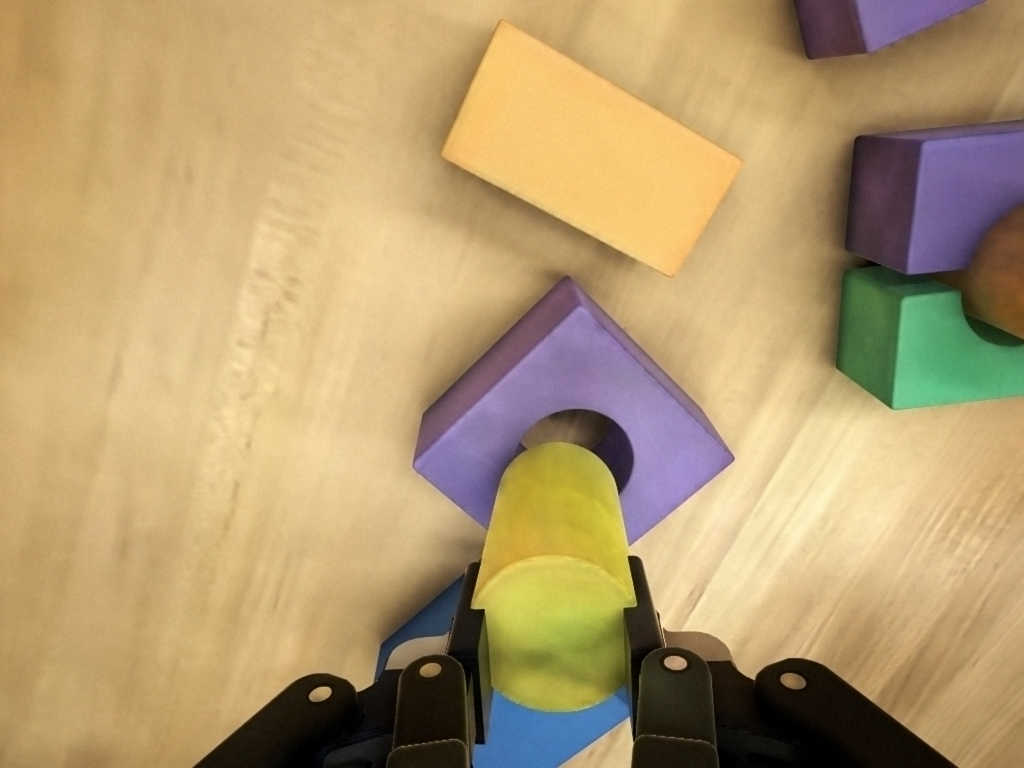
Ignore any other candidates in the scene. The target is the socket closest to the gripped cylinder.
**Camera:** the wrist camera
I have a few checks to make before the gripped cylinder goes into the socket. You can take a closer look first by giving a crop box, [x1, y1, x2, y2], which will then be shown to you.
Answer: [400, 340, 820, 760]
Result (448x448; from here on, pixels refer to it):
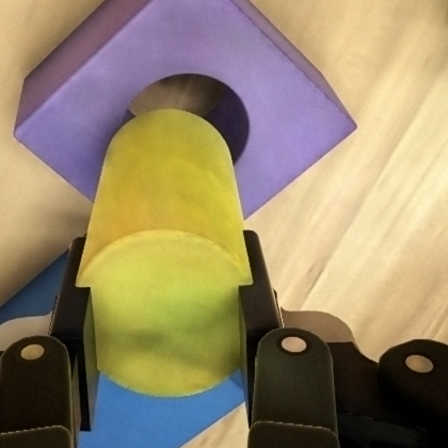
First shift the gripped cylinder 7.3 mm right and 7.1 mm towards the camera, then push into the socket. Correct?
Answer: Not yet. Tilt the gripped cylinder's tail end 4° right and 9° away from the camera, pivoting on its leading end. Then make that move, and slide it straight in.
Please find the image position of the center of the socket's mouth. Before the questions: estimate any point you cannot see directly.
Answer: (185, 132)
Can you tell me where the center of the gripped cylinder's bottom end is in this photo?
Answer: (167, 168)
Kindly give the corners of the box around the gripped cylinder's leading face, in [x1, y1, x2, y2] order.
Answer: [104, 108, 231, 226]
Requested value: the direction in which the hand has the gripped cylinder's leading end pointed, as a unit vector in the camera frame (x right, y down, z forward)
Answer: [0.07, -0.24, 0.97]
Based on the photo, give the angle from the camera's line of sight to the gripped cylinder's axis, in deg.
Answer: 23
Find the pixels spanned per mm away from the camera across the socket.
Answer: 2.9
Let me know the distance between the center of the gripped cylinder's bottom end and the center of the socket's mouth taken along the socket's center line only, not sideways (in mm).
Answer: 7.1
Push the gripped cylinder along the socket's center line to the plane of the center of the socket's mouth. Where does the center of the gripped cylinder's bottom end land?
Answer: (165, 156)
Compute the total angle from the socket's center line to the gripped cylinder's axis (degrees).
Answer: 10
